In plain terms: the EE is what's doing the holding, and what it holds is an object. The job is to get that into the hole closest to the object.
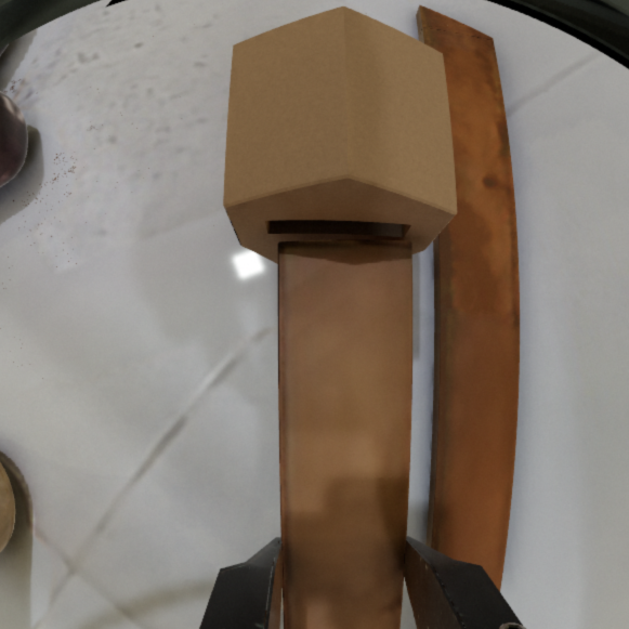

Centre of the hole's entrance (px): (337, 227)
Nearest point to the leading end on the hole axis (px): (337, 234)
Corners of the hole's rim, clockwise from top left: (264, 220), (411, 224), (403, 237), (267, 234)
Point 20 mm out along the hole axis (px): (337, 301)
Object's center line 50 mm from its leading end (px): (345, 427)
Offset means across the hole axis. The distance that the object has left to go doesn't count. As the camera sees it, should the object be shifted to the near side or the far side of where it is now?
the near side
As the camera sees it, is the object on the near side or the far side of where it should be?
the far side
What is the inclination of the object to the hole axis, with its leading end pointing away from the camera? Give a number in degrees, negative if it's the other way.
-1
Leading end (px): (344, 242)
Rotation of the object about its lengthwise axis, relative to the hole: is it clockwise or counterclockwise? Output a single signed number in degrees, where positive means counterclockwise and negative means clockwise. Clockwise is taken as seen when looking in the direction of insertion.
0
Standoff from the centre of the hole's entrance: 0.19 cm
